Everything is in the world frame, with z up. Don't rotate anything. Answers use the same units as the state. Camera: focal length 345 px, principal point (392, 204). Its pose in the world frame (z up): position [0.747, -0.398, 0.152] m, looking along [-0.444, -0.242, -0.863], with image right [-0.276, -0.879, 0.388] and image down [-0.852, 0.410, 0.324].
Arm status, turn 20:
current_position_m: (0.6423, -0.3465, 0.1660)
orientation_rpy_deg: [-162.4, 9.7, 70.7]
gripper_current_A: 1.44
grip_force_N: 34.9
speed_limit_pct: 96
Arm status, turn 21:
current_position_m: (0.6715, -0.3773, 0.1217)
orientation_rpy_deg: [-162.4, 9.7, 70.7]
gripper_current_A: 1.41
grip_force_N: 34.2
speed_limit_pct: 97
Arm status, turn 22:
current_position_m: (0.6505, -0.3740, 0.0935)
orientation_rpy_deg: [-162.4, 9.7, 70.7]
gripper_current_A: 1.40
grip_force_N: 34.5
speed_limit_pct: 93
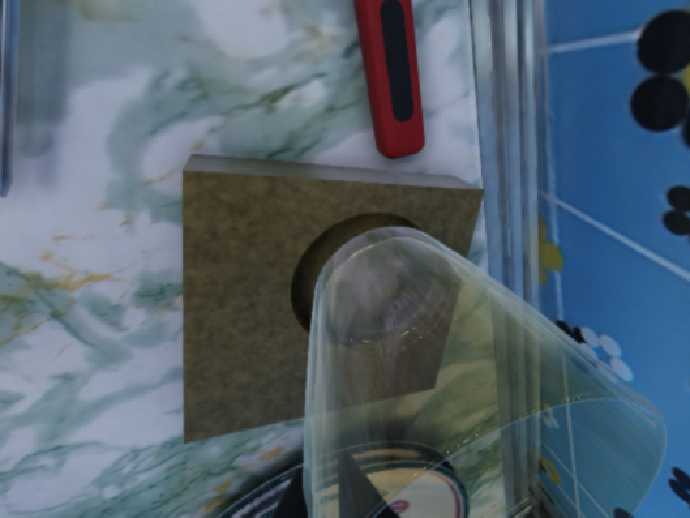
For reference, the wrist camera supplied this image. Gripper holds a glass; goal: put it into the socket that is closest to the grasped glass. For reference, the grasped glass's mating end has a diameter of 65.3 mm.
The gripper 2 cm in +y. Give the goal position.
(0.6505, -0.3540, 0.0935)
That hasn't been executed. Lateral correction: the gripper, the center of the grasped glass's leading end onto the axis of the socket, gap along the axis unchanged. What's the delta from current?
(0.0032, 0.0055, 0.0000)
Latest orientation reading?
[-162.4, 9.7, 70.7]
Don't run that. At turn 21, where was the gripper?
(0.6715, -0.3773, 0.1217)
